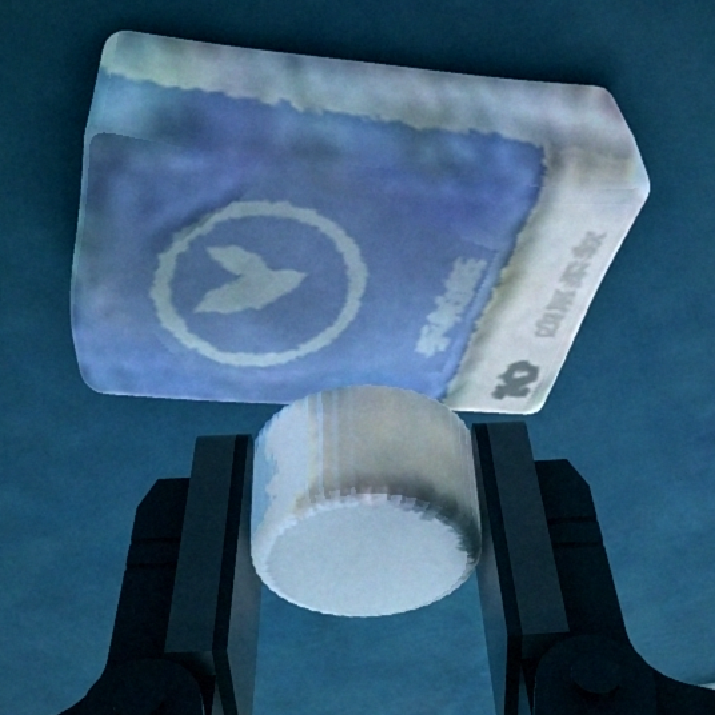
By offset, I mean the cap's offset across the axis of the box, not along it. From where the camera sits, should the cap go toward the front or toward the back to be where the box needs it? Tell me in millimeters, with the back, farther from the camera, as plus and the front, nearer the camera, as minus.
-4.9 mm

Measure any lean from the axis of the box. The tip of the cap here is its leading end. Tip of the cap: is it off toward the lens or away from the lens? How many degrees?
Away from the lens, 3.4°

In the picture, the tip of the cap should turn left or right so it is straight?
left

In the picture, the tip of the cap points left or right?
right

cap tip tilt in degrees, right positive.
3.2
